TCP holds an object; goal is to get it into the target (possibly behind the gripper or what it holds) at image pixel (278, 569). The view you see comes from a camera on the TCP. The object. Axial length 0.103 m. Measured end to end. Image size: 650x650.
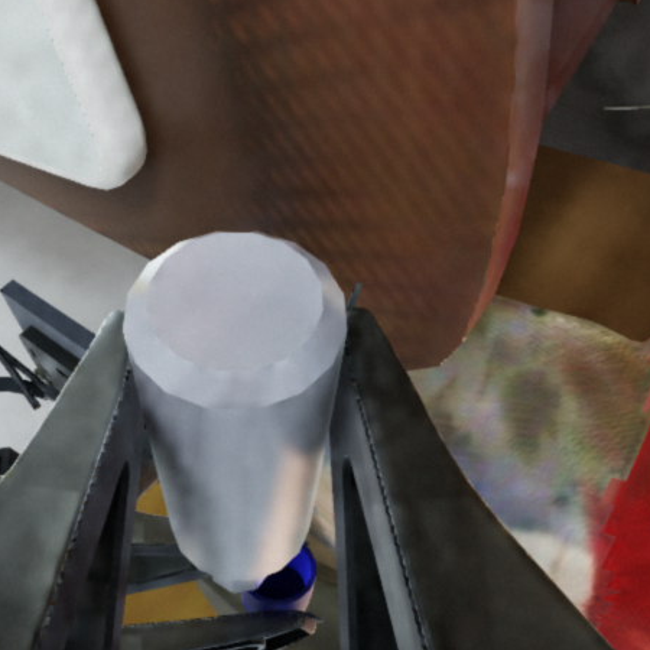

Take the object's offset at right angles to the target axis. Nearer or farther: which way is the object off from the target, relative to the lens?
Nearer
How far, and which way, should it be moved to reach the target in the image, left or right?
9 mm right
